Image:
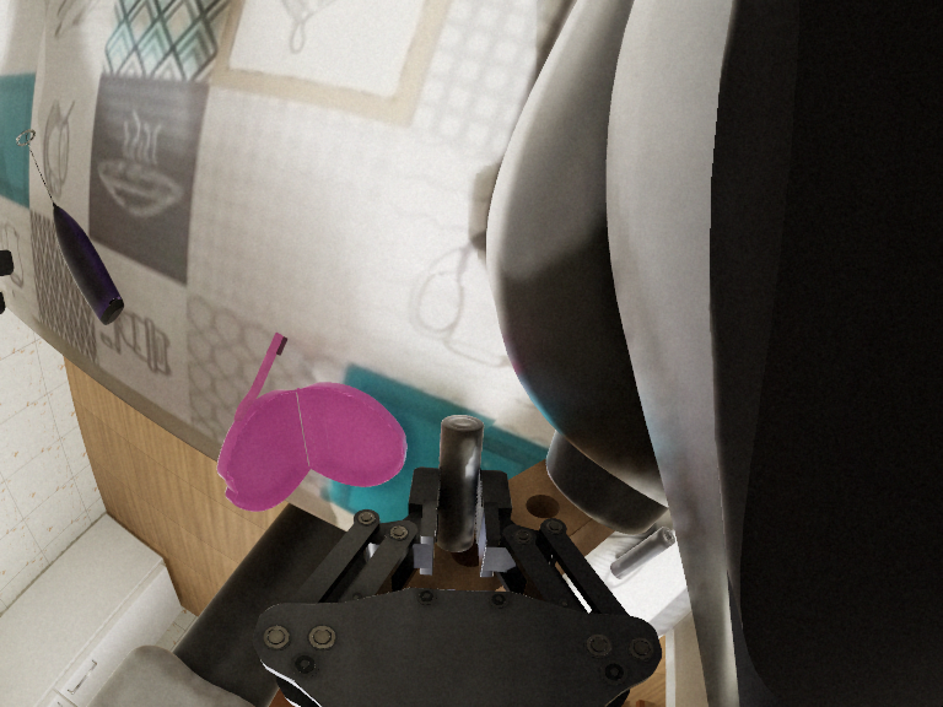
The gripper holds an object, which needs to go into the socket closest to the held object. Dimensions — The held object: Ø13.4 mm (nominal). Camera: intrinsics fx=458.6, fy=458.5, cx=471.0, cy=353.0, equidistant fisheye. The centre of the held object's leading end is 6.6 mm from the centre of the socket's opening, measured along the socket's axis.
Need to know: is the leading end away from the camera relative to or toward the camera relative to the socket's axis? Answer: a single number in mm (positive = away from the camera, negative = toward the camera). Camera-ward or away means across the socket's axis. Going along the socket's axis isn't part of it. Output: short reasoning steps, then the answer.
Leading end at [454, 544], socket at [470, 551]
Gap along the axis ≈ 6.6 mm
Pushed straight in, it lands at [453, 555]
Its miss has a component of 4.6 px toward the camera
Scale that way ≈ 2.03 px/mm
Offset = 4.6 / 2.03 = 2.3 mm
=> -2.3
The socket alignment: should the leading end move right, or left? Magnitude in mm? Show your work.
Leading end at [454, 544], socket at [470, 551]
Gap along the axis ≈ 6.6 mm
Pushed straight in, it lands at [453, 555]
Its miss has a component of 16.6 px left
Scale that way ≈ 2.72 px/mm
Offset = 16.6 / 2.72 = 6.1 mm
=> 6.1 mm right
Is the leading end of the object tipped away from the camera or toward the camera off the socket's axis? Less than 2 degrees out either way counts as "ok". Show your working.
Leading end at [454, 544]
30 mm back along its center line: [459, 472]
If it were straight, that would be at [457, 482]
The difference has a component of 11.9 px away from the camera
At about 2.01 px/mm, that's 11.9 / 2.01 = 5.9 mm
Its rear end leans asin(5.9 / 30) = 11° that way, so its leading end points toward the camera
=> toward
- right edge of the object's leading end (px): [472, 545]
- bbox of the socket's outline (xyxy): [450, 537, 489, 566]
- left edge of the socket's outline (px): [450, 550]
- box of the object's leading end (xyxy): [435, 533, 472, 555]
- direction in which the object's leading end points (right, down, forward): [-0.07, 0.97, 0.24]
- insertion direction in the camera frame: [-0.06, 0.90, 0.43]
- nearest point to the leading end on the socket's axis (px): [471, 540]
